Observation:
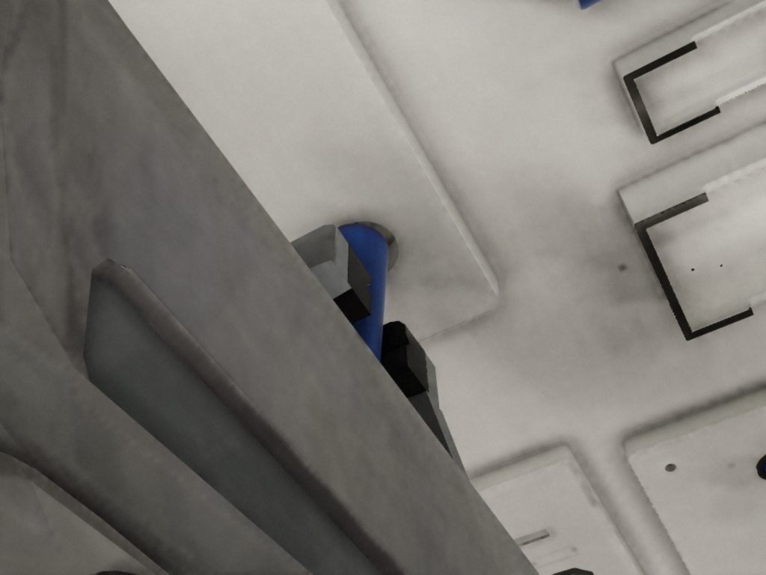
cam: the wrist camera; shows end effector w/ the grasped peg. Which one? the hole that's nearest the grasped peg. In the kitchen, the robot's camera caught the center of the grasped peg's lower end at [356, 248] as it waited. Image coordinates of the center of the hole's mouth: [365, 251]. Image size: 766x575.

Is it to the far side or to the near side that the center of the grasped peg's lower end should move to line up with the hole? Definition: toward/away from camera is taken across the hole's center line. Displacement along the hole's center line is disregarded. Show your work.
Leading end at [356, 248], hole at [365, 251]
Gap along the axis ≈ 2.9 mm
Pushed straight in, it lands at [357, 242]
Its miss has a component of 7.6 px to the near side
Scale that way ≈ 3.43 px/mm
Offset = 7.6 / 3.43 = 2.2 mm
=> far side
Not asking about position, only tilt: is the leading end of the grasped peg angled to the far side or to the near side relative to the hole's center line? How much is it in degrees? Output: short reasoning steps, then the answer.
If it were straight, the grasped peg would be seen about 30° from end-on
It's seen about 37° from end-on
Its tail end leans 37 - 30 = 7° to the far side, so its leading end points to the near side
=> near side, 7 degrees
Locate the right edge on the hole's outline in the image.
[398, 254]
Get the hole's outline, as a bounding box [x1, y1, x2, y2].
[332, 222, 398, 279]
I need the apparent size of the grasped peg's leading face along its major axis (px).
65 px
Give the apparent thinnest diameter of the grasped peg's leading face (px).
51 px
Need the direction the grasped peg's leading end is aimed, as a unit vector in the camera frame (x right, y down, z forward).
[0.05, -0.64, 0.77]
